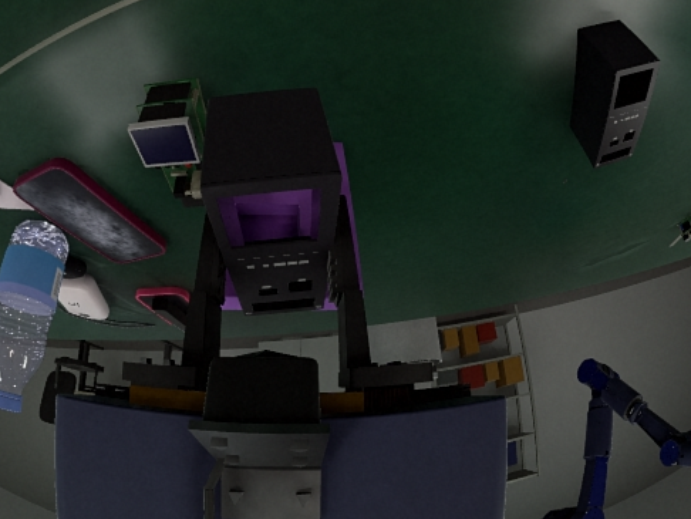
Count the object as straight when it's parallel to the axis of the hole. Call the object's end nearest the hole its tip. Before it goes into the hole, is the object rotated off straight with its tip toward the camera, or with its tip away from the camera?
It's rotated with its tip toward the camera.
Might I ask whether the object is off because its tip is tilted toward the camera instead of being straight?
Yes
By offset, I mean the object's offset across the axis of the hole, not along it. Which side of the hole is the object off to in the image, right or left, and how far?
Right, 10 mm
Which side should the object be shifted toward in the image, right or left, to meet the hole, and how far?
Left, 10 mm
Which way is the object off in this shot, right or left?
It's off to the right.
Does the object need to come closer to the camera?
No.
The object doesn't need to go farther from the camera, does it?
Yes, it does.
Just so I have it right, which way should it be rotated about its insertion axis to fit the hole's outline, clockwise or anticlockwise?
Clockwise
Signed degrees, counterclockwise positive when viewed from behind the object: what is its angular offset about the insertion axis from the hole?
+4
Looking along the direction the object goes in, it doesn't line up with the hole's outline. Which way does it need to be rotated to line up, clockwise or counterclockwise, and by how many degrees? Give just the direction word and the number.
clockwise 4
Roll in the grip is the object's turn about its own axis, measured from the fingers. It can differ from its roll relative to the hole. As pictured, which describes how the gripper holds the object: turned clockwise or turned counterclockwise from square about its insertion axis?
It's held turned counterclockwise from square.
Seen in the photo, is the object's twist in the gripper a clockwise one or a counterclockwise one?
It's a counterclockwise twist.
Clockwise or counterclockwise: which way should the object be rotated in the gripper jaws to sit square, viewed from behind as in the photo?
Clockwise
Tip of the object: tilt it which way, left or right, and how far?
6° to the left
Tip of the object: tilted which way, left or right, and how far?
6° to the right
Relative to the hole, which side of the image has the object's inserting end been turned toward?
Right
